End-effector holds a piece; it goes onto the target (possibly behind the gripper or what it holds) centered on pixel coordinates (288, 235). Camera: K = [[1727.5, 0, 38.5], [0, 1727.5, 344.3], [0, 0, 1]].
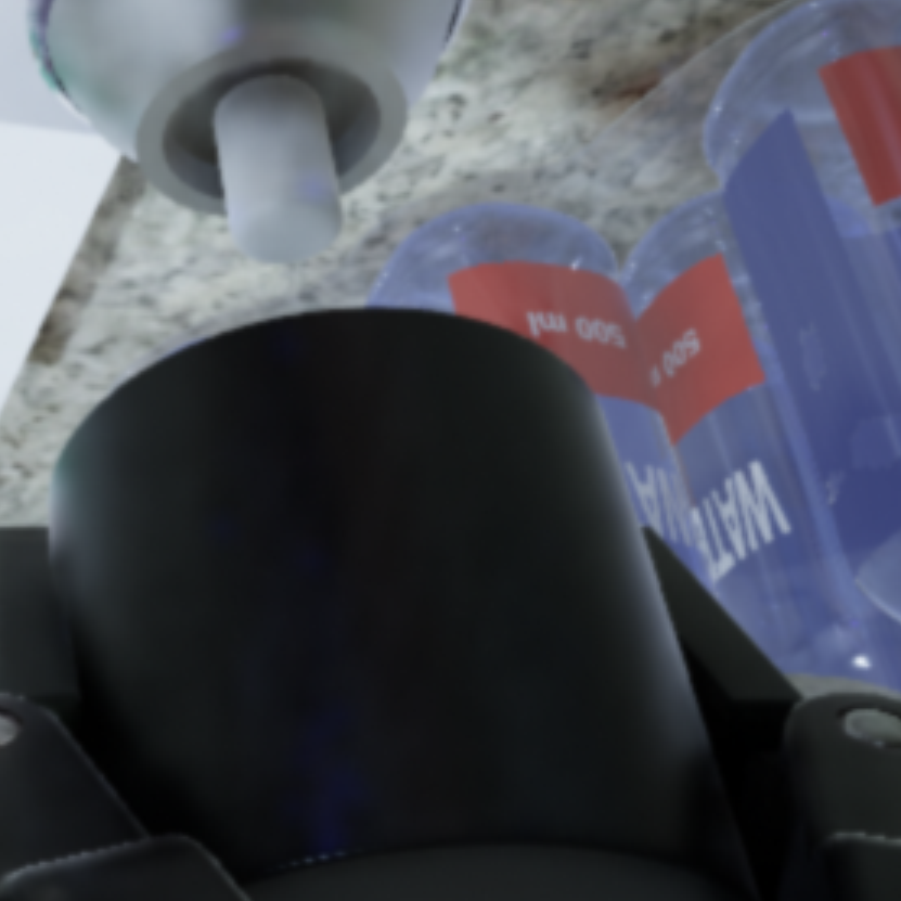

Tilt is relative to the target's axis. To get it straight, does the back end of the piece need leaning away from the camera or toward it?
Away from the camera

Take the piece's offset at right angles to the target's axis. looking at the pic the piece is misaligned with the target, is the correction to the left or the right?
to the right

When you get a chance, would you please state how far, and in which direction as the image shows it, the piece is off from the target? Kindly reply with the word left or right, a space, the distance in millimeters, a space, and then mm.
left 0.9 mm

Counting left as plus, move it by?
-0.9 mm

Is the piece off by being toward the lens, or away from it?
Toward the lens, 4.9 mm.
